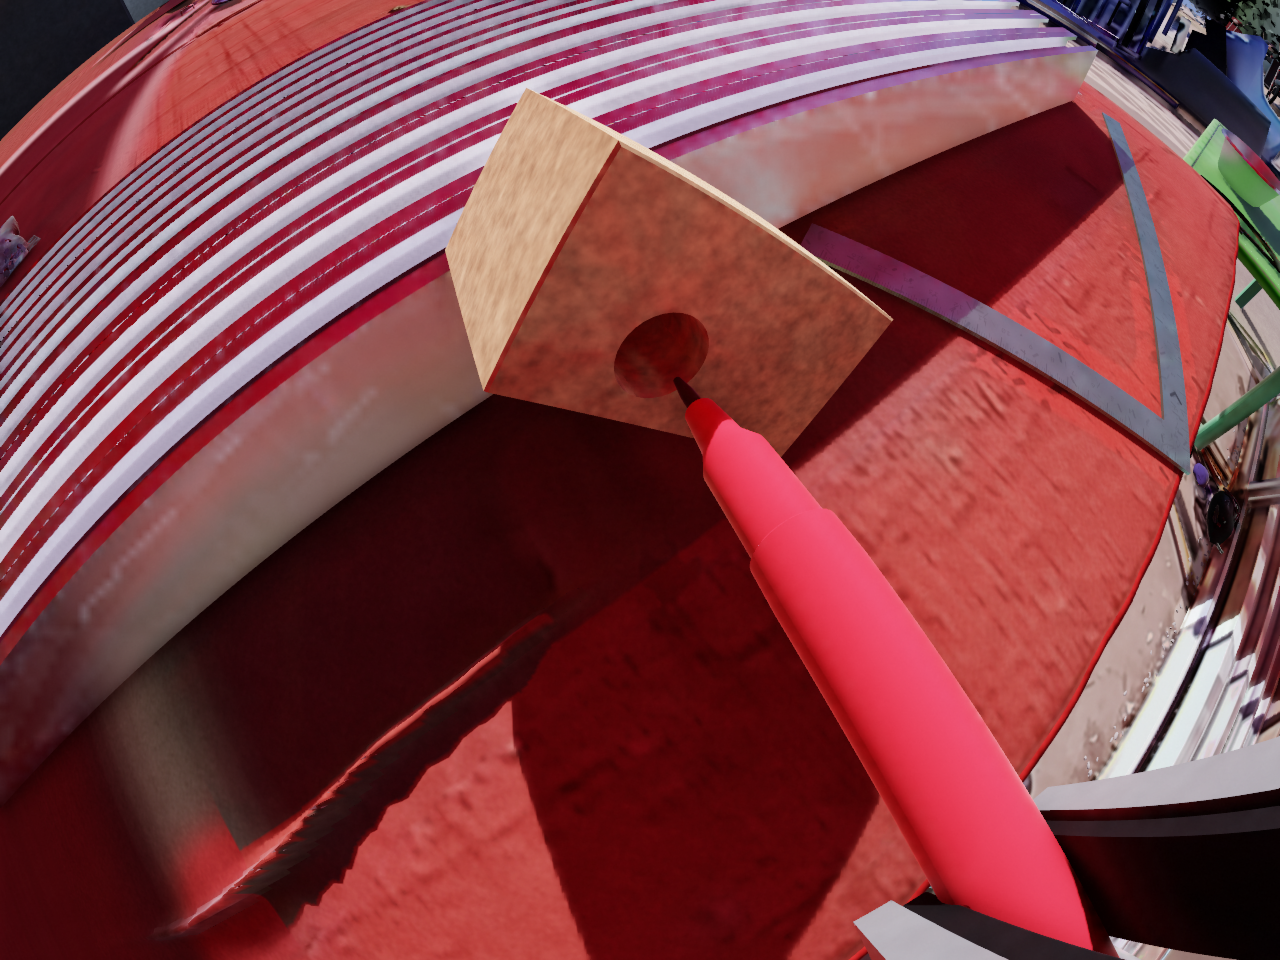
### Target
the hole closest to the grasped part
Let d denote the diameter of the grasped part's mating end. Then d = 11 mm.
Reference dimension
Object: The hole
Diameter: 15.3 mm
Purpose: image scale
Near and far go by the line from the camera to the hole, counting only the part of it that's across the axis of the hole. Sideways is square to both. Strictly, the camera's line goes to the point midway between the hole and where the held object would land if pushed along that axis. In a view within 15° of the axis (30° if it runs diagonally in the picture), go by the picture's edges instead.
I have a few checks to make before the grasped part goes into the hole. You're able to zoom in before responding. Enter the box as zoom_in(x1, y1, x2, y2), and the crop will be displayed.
zoom_in(460, 210, 840, 590)
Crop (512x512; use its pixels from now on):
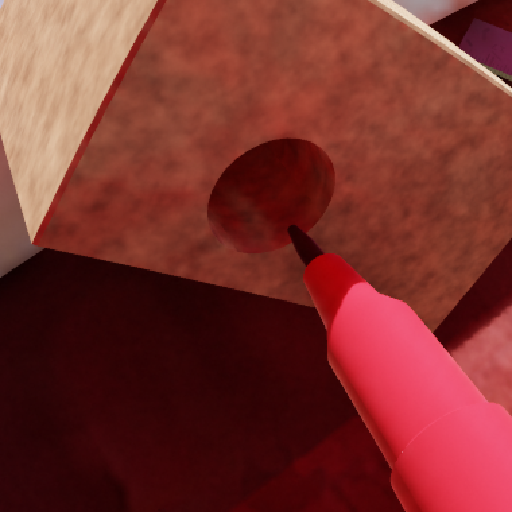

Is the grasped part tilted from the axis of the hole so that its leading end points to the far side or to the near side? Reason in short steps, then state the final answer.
Leading end at [290, 226]
30 mm back along its center line: [441, 437]
If it were straight, that would be at [443, 447]
The difference has a component of 9.0 px to the near side
At about 4.99 px/mm, that's 9.0 / 4.99 = 1.8 mm
Its rear end leans asin(1.8 / 30) = 3° that way, so its leading end points to the far side
Final answer: Far side
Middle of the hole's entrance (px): [273, 198]
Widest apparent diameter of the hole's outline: 139 px
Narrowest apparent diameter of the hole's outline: 101 px
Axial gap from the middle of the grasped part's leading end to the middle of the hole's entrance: 5.1 mm
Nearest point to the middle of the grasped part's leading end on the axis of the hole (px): [292, 225]
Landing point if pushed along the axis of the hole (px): [271, 199]
